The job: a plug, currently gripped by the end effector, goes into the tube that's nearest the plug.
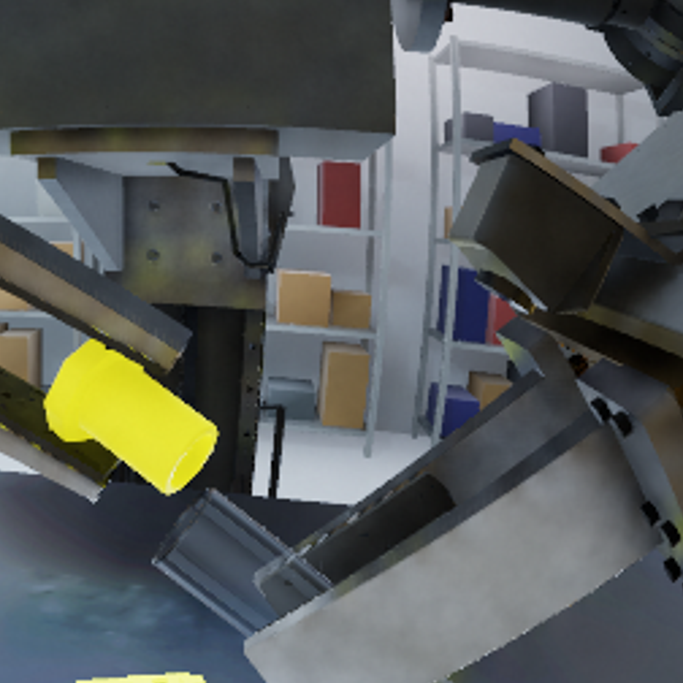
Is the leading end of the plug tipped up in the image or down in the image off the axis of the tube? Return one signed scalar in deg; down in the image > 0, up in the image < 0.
1
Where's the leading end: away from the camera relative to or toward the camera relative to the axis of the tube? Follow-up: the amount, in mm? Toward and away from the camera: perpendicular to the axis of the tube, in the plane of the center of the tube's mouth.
Hard to tell from this view: somewhere between 17.0 mm toward and 0.0 mm. I'd look again from closer, or from another side.
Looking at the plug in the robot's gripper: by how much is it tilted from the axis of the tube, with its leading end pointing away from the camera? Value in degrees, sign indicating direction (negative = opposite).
-22
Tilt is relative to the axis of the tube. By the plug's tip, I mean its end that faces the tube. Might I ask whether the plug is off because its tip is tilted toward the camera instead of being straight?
Yes
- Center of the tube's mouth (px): (181, 524)
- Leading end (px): (192, 461)
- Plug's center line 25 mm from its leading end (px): (98, 389)
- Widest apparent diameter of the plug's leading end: 84 px
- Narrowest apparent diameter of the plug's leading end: 24 px
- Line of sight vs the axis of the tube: 83°
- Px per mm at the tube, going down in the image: 5.1
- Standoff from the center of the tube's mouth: 6.0 mm
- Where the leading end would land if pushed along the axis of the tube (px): (216, 480)
